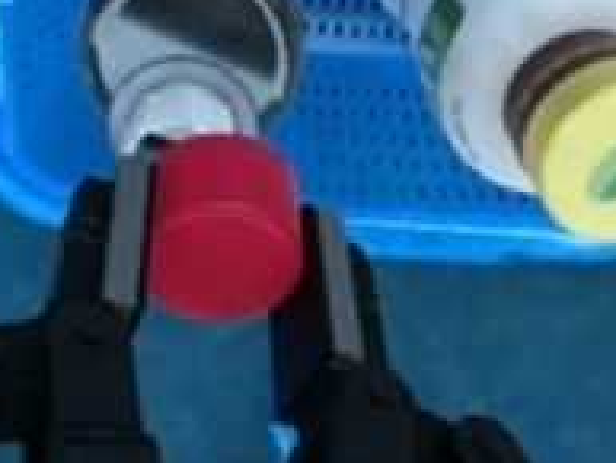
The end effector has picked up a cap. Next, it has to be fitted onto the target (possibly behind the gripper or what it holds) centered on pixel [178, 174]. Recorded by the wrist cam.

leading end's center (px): [219, 194]
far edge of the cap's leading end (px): [213, 248]
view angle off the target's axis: 26°
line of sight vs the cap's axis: 42°
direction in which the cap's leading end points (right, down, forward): [0.00, -0.70, 0.71]
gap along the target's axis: 9.8 mm
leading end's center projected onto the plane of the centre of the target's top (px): [219, 172]
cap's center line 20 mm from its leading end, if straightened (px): [218, 246]

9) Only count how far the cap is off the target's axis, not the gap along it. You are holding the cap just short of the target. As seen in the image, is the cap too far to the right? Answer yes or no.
Yes

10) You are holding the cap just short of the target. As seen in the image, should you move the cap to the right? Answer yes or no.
No

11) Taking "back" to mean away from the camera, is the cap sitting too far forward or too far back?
too far forward

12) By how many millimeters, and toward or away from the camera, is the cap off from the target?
1.1 mm toward the camera.

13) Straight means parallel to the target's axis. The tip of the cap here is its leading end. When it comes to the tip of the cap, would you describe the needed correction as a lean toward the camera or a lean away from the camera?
Away

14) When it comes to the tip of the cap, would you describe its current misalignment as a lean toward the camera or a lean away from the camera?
Toward

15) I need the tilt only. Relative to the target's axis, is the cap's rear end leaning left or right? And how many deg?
right, 2°
